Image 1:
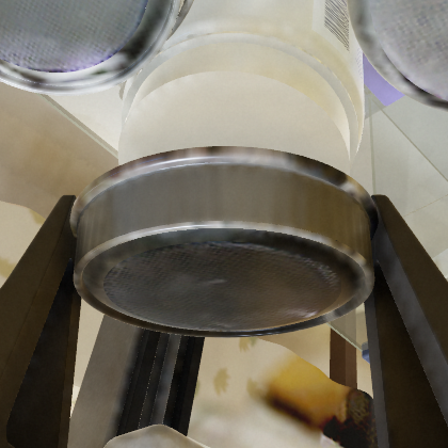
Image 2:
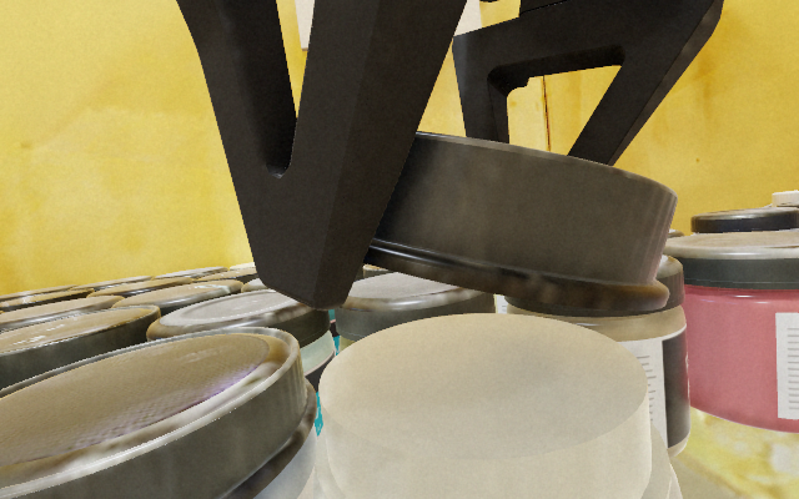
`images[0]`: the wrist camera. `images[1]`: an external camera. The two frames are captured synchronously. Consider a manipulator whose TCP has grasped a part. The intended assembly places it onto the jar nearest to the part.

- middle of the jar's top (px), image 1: (229, 172)
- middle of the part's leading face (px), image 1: (220, 233)
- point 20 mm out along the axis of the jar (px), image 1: (219, 226)
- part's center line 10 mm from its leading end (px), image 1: (220, 271)
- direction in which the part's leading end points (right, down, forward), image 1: [0.04, -0.89, 0.46]
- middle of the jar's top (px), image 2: (467, 356)
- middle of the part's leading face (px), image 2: (453, 246)
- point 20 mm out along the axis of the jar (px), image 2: (457, 261)
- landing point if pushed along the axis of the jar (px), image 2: (465, 354)
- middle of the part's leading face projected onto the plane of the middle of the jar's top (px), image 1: (232, 169)
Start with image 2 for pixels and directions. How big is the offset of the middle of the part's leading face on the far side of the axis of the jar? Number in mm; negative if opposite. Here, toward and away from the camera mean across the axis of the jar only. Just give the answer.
1.0
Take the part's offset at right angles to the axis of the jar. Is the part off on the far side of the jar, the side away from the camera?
Yes
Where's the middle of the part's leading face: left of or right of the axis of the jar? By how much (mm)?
left, 0.4 mm
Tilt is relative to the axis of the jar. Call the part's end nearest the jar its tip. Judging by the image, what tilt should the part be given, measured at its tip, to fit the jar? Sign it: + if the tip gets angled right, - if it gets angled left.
18°
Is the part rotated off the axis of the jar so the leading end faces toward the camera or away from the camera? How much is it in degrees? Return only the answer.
away, 1°
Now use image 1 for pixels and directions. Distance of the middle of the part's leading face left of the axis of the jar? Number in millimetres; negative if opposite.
-0.5
